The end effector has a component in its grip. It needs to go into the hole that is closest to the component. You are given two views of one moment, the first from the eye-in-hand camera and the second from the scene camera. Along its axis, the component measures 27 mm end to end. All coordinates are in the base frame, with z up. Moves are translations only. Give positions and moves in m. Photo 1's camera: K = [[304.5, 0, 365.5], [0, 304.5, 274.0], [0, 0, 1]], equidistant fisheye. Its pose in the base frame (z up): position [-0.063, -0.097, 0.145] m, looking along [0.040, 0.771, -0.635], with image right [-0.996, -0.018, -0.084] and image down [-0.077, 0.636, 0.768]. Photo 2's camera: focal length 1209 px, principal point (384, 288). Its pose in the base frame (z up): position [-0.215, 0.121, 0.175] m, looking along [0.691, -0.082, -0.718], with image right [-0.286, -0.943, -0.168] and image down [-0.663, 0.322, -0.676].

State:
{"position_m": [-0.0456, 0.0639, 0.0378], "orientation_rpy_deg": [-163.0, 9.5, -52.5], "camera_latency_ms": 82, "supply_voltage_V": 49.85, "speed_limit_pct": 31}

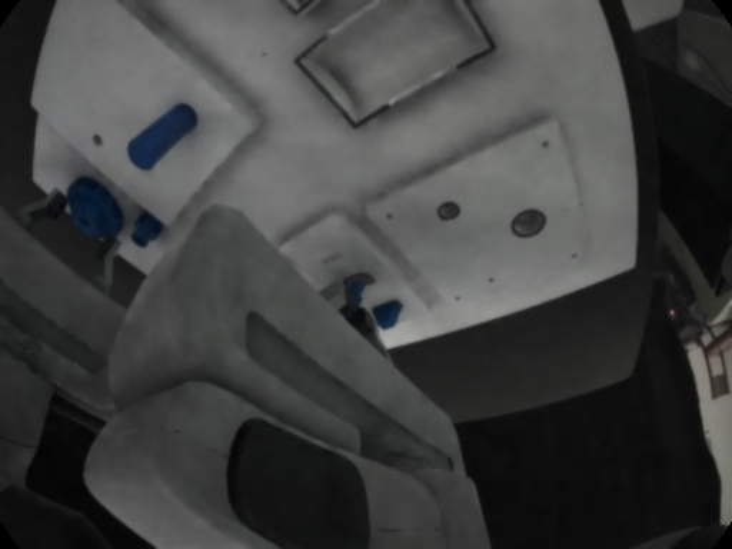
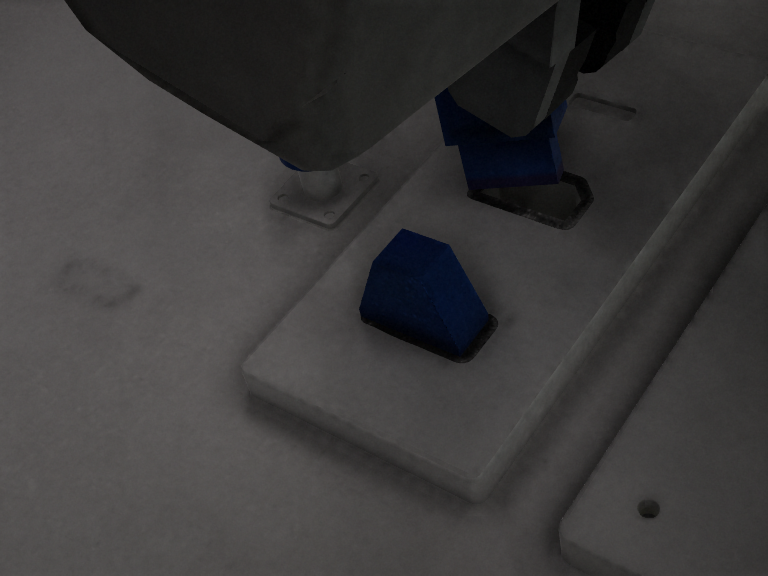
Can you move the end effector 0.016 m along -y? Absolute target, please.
[-0.0456, 0.0479, 0.0378]
